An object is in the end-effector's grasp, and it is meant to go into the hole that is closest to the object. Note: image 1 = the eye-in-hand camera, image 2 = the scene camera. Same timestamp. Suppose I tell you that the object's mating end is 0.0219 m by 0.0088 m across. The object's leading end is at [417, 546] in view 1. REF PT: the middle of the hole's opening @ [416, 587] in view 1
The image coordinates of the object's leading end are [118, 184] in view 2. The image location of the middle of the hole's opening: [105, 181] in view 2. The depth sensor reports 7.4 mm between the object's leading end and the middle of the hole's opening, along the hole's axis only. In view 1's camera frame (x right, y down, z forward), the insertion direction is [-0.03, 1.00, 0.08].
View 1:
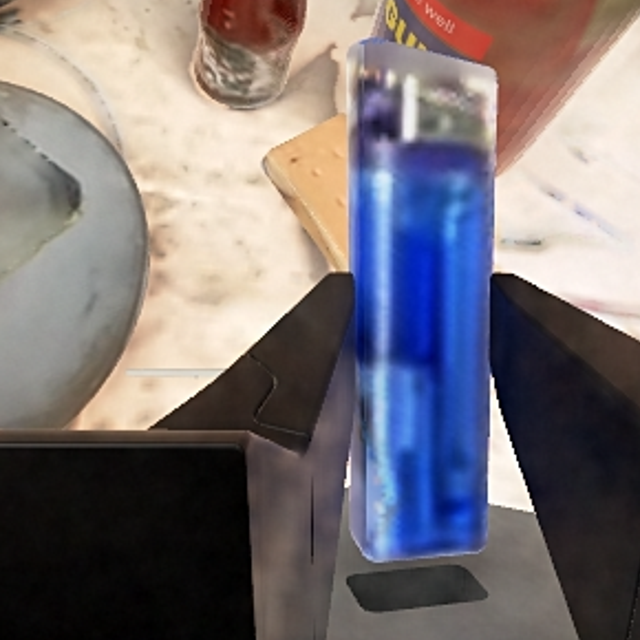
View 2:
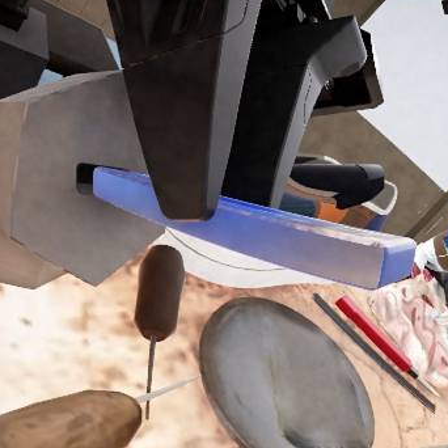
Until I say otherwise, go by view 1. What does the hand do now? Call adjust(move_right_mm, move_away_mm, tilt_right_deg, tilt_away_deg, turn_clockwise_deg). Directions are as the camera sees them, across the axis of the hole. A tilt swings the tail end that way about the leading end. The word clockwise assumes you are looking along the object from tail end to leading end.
adjust(0.0, 0.5, 2, 0, -2)
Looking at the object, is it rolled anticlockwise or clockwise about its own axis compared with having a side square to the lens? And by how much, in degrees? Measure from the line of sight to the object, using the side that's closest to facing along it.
16° anticlockwise
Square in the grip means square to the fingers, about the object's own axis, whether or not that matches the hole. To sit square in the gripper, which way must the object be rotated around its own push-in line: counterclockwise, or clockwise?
It must be rotated clockwise, by 9 degrees.
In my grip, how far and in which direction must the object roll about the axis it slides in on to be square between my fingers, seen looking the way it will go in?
9° clockwise
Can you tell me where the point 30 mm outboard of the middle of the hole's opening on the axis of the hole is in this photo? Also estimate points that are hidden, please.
[422, 412]
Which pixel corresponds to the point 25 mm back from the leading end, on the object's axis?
[418, 398]
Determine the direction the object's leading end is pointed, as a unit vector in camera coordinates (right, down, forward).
[0.00, 1.00, 0.07]
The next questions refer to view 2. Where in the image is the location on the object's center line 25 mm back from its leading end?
[175, 203]
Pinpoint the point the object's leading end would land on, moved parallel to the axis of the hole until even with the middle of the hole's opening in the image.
[105, 179]
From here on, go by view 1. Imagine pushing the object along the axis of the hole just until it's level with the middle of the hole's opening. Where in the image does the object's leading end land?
[416, 589]
